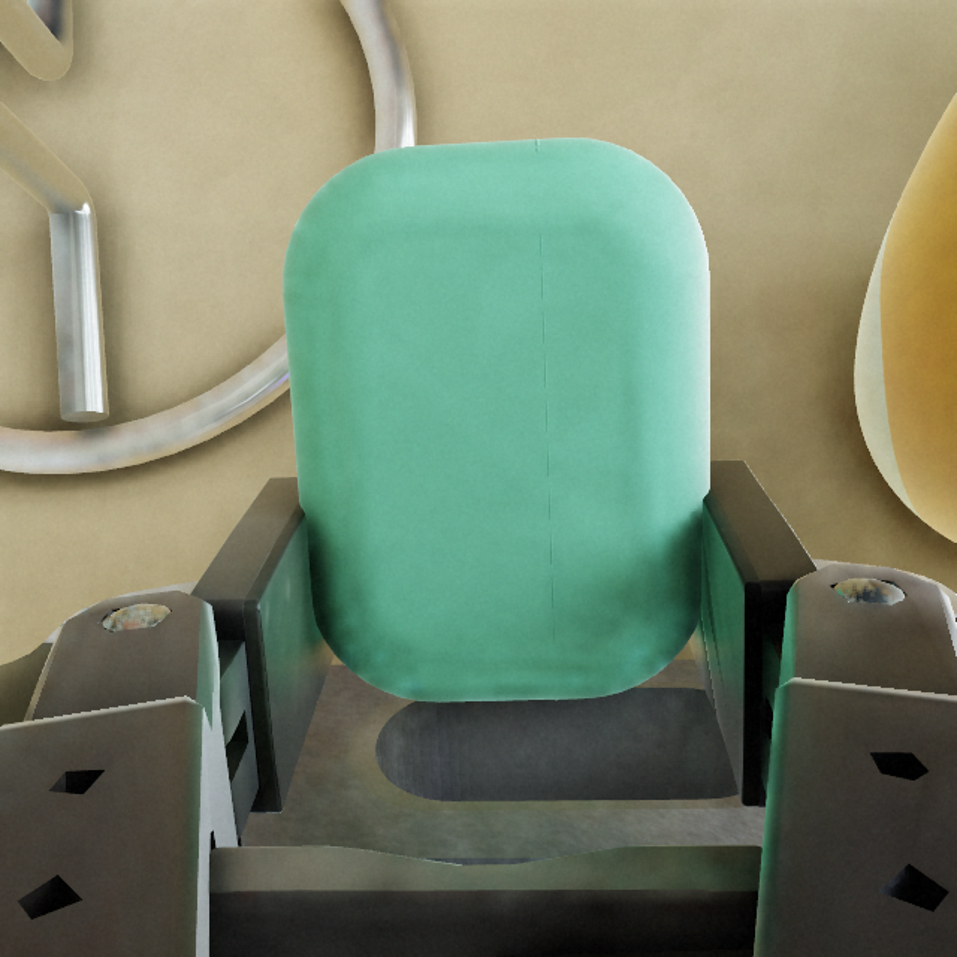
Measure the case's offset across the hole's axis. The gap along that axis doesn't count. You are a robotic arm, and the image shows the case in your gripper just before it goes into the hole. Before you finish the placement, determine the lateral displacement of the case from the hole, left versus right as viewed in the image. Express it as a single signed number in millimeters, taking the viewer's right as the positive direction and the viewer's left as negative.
-7 mm

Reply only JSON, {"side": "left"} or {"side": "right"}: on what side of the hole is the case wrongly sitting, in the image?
{"side": "left"}

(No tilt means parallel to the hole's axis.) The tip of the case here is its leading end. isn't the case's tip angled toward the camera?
yes

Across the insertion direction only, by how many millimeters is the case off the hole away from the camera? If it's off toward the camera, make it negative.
-5 mm

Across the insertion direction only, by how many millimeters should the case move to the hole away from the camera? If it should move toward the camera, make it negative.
+5 mm

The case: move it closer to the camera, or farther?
Farther
